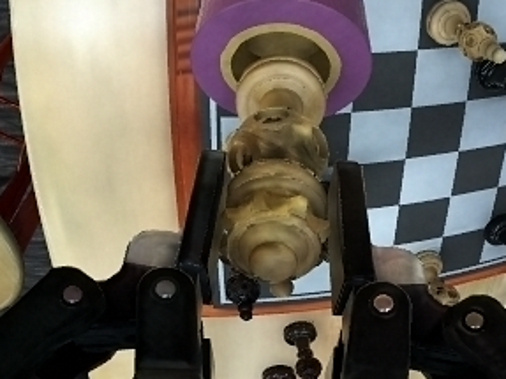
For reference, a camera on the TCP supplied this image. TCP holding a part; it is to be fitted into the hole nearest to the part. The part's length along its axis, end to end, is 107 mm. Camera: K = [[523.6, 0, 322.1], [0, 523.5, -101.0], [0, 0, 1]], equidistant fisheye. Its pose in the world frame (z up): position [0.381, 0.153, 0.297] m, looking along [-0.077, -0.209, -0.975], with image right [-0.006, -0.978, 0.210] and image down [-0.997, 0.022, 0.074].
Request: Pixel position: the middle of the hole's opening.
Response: [280, 69]

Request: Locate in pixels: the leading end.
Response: [281, 96]

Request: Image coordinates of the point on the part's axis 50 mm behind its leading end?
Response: [282, 152]

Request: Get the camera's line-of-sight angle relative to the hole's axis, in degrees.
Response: 46°

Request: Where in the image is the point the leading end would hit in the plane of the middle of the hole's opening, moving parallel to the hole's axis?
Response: [281, 78]

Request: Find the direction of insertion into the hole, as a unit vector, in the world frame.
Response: [0.39, -0.16, -0.91]

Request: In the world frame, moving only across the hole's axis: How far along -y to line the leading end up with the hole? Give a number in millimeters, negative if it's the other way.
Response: -0.6

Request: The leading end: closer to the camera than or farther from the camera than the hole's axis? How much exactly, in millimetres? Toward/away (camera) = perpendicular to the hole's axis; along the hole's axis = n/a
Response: farther, 5.5 mm

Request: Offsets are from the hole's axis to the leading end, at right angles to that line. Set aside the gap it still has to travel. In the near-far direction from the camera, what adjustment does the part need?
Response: Move it nearer the camera.

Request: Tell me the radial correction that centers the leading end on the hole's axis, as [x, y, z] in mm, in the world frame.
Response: [5.1, 0.6, 2.1]

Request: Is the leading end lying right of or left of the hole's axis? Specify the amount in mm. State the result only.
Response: right, 0.6 mm

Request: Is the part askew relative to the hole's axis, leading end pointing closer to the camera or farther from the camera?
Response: farther
